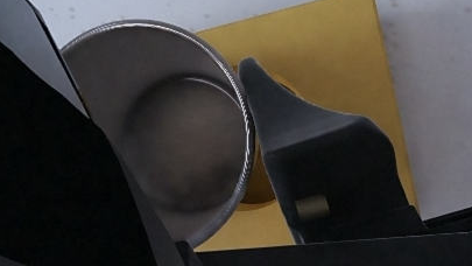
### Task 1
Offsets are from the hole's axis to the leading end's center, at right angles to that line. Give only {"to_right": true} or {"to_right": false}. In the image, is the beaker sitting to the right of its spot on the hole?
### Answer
{"to_right": false}

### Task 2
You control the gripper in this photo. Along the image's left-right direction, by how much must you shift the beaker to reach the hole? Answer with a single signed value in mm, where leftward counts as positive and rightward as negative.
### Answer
-22.3 mm

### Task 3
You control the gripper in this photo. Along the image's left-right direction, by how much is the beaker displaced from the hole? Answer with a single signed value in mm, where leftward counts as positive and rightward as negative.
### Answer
+22.3 mm

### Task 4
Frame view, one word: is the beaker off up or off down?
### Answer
down

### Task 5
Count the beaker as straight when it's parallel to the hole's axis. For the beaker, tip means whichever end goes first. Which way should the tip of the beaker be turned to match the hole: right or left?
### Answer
Right

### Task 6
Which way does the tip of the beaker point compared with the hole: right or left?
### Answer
Left

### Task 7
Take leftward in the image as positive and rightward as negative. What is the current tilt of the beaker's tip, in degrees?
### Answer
4°
